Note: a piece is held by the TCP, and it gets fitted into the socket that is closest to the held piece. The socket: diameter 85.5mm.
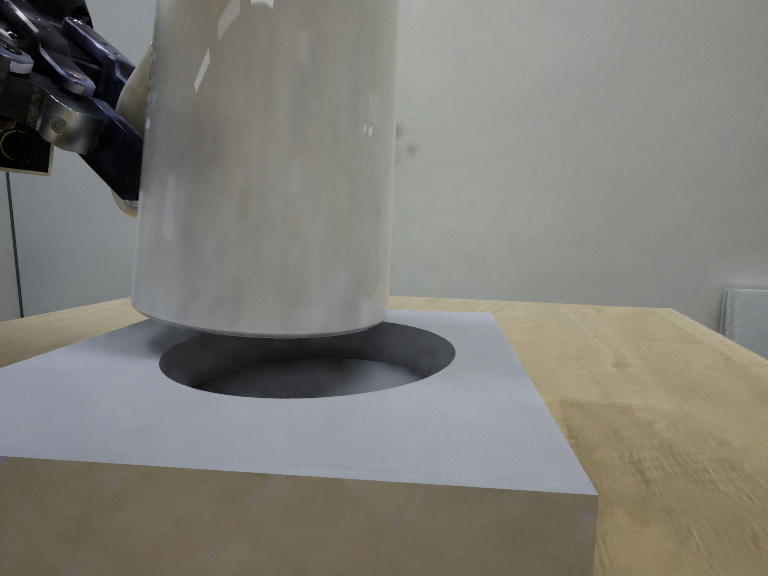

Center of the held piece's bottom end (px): [267, 305]
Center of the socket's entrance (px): [313, 346]
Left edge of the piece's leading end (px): [135, 297]
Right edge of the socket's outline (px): [447, 340]
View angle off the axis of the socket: 75 degrees
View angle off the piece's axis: 77 degrees
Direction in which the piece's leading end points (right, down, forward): [-0.10, 0.98, 0.16]
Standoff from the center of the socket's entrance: 9 mm
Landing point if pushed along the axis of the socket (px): [268, 329]

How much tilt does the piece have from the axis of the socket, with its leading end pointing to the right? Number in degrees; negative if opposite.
-5

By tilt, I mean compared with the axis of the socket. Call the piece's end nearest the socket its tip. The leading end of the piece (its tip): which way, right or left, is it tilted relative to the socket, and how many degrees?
Left, 5°

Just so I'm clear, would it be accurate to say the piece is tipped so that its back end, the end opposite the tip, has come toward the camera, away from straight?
Yes

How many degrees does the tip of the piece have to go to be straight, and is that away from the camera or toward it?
2°, toward the camera

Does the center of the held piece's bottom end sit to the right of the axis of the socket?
No

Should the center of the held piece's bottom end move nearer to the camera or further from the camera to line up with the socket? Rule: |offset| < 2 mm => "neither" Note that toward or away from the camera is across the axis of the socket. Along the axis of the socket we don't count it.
Nearer

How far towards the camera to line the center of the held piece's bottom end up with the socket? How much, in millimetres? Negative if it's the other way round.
26
